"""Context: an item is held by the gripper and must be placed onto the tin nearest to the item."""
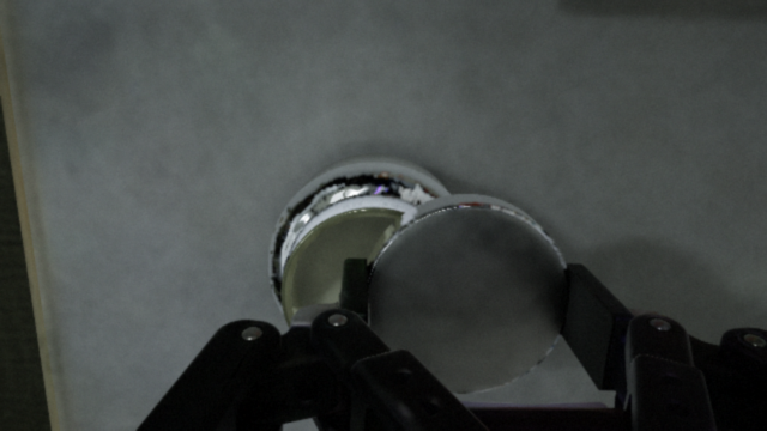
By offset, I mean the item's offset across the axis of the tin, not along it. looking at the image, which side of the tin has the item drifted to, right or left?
right

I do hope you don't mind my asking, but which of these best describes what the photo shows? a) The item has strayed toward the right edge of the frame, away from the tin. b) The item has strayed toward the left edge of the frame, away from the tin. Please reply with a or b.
a
